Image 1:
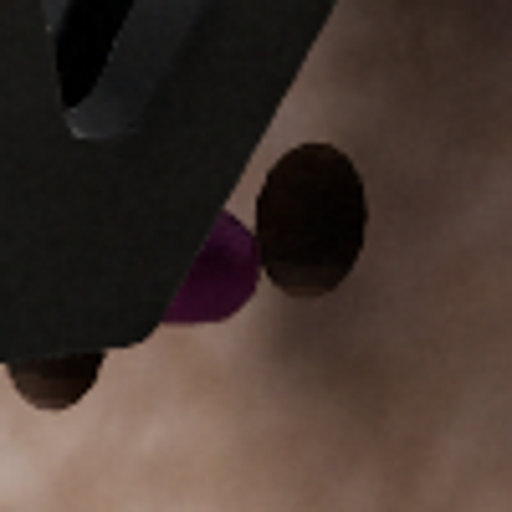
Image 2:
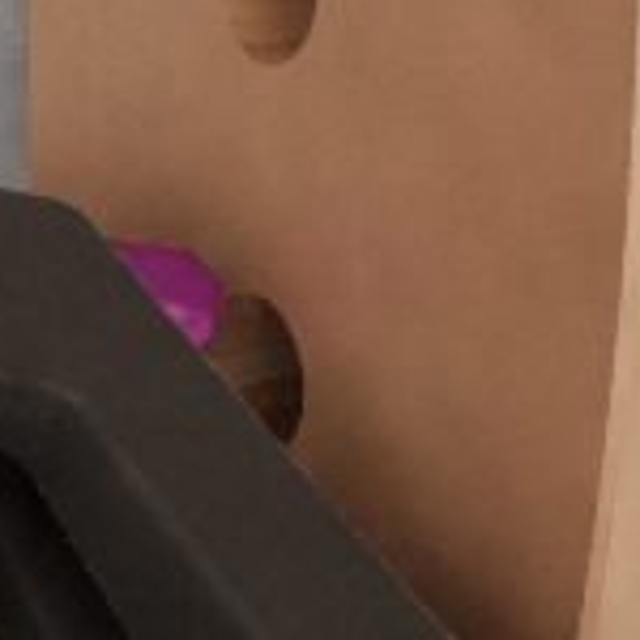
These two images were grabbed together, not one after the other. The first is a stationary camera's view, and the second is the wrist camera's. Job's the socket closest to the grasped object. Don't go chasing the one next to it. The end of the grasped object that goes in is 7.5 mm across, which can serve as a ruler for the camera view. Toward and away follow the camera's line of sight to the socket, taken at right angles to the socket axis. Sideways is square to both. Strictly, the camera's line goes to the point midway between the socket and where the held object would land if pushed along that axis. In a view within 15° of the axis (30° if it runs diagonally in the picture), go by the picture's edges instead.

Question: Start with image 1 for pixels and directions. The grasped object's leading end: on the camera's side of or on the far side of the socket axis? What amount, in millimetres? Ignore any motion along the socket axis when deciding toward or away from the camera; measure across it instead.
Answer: far side, 3.0 mm
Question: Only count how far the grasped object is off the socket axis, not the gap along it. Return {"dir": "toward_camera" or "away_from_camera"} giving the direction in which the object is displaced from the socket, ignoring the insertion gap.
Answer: {"dir": "away_from_camera"}
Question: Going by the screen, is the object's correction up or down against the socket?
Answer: The correction is up on the screen.
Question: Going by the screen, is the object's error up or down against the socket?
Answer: The error is down on the screen.
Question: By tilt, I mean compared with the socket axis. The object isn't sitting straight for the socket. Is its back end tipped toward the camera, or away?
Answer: Away
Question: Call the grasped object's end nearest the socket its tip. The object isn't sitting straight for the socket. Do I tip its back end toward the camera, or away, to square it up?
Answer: Toward
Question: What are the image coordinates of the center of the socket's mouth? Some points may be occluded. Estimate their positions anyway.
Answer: (309, 220)
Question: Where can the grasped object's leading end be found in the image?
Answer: (236, 265)
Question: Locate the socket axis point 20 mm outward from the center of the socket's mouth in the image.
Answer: (77, 192)
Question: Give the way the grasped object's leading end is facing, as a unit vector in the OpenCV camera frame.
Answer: [0.82, 0.02, 0.57]
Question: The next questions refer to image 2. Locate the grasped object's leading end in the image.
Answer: (198, 306)
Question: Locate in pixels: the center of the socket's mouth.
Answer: (255, 371)
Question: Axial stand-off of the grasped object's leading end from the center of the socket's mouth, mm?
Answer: 2.9 mm
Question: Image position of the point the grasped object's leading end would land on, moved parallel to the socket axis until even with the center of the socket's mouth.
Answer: (240, 298)
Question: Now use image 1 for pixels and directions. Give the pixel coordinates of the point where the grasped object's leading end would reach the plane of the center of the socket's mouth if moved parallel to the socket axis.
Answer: (269, 269)
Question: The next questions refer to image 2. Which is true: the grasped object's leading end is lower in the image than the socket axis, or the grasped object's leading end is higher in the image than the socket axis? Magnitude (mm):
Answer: higher, 4.5 mm
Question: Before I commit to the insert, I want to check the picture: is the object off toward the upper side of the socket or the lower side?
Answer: It's off toward the upper side in the picture.
